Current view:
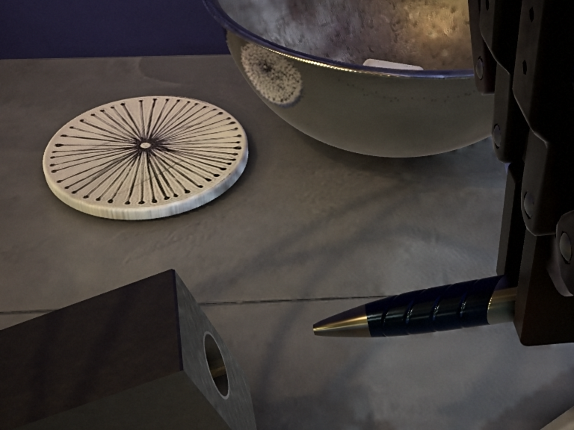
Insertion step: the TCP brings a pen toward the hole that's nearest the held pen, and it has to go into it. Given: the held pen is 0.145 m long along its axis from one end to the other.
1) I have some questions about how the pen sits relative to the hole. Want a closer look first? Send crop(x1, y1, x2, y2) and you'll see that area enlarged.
crop(160, 110, 480, 430)
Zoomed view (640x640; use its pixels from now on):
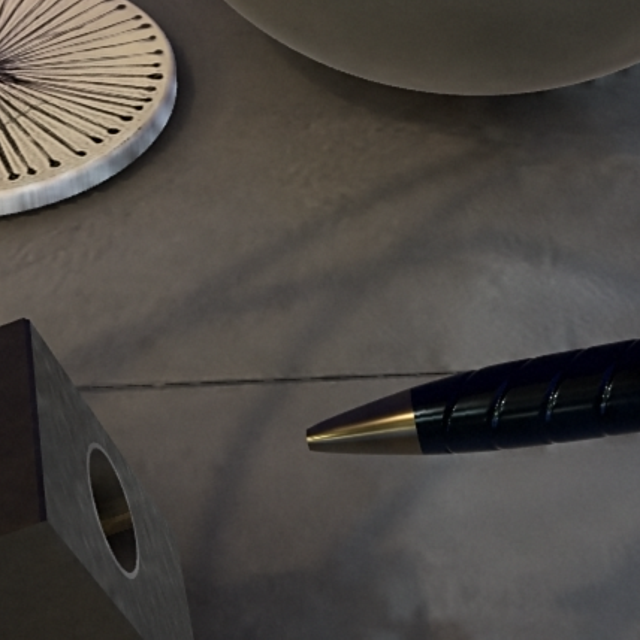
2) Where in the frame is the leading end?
(308, 439)
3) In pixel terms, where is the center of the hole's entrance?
(113, 509)
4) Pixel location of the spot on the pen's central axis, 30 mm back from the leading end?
(545, 399)
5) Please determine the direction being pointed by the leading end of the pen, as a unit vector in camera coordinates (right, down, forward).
[-0.97, 0.19, 0.16]
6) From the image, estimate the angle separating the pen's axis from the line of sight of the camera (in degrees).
81°
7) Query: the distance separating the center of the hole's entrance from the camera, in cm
17.1 cm
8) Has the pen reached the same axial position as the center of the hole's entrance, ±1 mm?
No
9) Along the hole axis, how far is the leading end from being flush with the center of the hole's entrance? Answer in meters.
0.0264 m
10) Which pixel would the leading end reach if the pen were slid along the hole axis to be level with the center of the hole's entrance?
(115, 506)
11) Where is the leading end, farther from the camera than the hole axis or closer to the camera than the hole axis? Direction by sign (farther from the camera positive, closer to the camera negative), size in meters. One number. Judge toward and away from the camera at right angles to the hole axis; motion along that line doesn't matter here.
0.0016
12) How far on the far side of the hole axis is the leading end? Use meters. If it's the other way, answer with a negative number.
0.0016
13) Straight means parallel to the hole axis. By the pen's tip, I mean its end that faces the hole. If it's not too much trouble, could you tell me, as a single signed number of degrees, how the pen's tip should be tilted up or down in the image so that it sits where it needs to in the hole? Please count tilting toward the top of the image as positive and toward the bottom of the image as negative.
-9°
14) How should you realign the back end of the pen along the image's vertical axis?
Tilt it up
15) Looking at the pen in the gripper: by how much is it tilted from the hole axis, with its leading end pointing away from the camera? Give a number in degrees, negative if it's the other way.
4
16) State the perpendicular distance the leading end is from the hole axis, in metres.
0.0016 m
